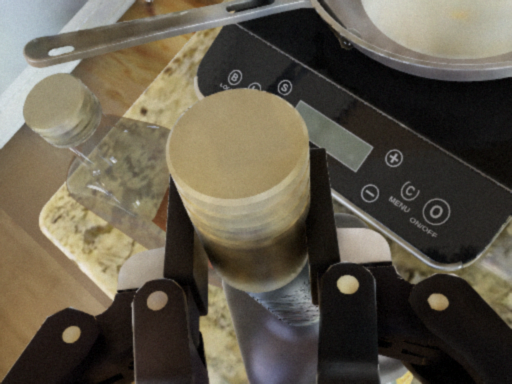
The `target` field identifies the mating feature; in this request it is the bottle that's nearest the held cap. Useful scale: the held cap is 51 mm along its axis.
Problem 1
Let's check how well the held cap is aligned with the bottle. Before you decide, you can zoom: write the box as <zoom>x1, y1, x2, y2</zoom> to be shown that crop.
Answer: <zoom>120, 90, 390, 360</zoom>
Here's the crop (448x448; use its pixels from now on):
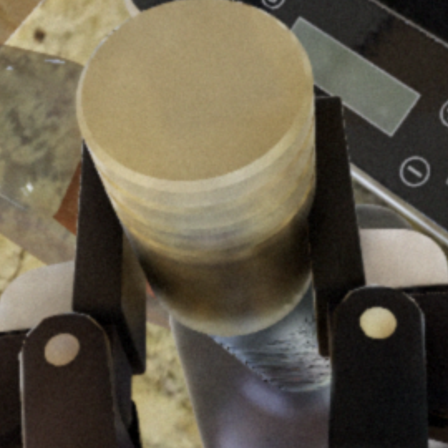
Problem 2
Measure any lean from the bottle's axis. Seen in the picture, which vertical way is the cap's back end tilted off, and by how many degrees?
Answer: Up, 8°
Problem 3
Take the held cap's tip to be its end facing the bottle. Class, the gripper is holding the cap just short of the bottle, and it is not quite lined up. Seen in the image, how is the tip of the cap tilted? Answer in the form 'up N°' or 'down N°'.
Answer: down 8°
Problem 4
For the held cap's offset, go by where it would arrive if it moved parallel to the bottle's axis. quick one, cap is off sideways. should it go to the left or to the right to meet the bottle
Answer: to the left
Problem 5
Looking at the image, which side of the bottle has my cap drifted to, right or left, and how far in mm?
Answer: Right, 0.7 mm
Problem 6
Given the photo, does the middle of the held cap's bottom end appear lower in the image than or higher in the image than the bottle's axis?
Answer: lower
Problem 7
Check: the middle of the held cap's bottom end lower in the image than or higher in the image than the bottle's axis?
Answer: lower
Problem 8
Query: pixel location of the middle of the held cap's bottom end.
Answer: (230,255)
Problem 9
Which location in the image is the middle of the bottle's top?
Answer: (248,271)
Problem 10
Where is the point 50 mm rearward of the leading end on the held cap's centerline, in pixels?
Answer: (193,88)
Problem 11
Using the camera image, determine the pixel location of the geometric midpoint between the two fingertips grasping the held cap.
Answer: (219,147)
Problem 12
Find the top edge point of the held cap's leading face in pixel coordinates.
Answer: (231,182)
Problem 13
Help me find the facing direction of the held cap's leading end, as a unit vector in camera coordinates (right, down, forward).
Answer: [0.10, 0.52, 0.85]
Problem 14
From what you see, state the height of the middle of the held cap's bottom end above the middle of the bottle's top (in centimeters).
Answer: 1.69 cm
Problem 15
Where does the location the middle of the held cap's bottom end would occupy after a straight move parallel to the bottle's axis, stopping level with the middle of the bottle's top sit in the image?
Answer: (252,281)
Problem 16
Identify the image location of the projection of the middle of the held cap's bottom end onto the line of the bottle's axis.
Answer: (226,244)
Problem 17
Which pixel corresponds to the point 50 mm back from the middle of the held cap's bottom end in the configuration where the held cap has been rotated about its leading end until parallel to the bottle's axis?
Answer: (133,140)
